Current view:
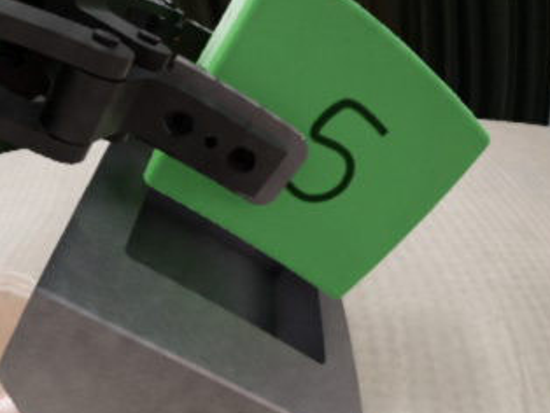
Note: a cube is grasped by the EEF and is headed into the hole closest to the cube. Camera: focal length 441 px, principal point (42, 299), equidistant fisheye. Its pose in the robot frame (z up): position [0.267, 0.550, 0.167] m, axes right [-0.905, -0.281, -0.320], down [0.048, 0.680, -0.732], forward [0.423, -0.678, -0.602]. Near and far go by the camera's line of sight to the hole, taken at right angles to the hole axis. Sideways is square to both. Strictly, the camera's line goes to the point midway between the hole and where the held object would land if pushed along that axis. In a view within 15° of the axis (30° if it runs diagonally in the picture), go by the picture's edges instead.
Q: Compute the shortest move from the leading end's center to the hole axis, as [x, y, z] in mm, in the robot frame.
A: [-4.9, 8.6, -4.0]

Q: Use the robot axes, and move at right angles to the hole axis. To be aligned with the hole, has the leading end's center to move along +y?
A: Yes

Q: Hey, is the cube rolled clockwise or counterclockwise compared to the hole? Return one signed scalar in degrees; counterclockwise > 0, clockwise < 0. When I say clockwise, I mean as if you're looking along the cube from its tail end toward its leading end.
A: 1

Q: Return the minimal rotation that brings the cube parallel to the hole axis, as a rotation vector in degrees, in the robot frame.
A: [0, 1, 0]

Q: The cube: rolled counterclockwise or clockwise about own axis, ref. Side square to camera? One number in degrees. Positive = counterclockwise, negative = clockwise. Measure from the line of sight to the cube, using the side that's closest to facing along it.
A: 20

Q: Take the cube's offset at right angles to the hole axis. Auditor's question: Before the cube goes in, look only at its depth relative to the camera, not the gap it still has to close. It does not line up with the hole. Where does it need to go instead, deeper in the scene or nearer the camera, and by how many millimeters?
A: Nearer the camera, 5 mm

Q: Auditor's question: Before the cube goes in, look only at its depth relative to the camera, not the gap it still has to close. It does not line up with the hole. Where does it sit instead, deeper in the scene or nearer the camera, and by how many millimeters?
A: Deeper in the scene, 5 mm

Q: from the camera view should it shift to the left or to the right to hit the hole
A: to the right

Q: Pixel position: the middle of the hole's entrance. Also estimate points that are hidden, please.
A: (241, 243)

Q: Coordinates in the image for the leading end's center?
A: (249, 189)

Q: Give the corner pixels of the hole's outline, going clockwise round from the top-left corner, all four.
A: (156, 146), (308, 237), (333, 371), (124, 255)

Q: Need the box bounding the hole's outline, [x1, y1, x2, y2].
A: [124, 146, 333, 371]

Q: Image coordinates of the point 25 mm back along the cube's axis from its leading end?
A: (291, 134)

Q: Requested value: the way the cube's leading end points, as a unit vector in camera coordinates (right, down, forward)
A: [-0.32, 0.59, 0.74]

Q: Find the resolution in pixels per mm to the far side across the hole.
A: 1.3

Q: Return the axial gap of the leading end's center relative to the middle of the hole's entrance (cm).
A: 1.6

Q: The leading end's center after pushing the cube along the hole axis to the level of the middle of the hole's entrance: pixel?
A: (225, 221)

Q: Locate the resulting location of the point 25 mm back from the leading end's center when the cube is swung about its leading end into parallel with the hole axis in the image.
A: (290, 133)
